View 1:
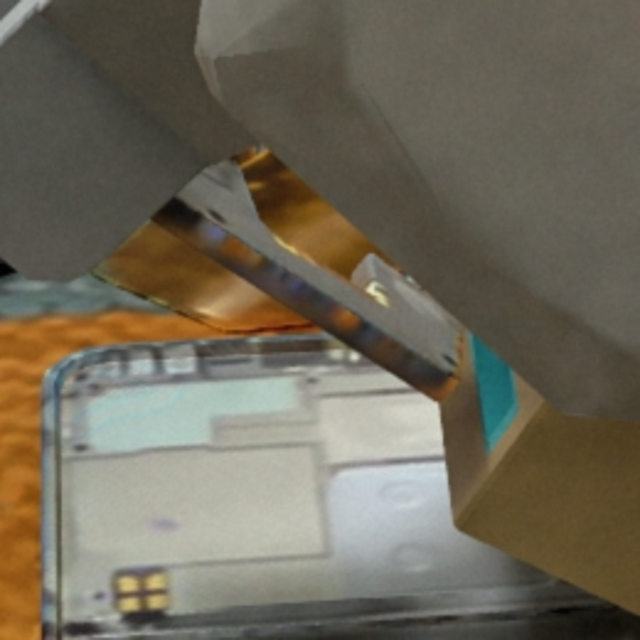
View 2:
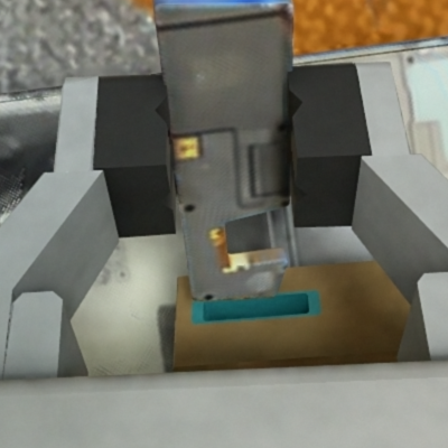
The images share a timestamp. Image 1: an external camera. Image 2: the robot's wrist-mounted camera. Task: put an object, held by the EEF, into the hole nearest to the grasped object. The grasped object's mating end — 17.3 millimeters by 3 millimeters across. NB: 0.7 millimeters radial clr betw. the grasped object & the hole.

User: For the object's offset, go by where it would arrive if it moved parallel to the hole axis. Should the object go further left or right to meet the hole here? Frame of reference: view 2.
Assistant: right
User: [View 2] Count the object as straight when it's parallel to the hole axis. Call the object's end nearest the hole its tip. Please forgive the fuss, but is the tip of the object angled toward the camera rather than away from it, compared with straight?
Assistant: No
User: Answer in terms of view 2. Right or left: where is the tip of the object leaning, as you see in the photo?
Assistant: left
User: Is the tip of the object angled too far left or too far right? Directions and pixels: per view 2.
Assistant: Too far left
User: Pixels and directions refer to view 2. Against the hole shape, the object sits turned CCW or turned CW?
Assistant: CCW
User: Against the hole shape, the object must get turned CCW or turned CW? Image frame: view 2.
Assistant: CW
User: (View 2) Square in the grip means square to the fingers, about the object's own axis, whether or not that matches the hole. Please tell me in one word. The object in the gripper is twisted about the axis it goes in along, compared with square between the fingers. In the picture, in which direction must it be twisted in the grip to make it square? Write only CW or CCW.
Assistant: CW
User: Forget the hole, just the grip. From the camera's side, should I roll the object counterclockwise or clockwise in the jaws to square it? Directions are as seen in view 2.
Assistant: clockwise
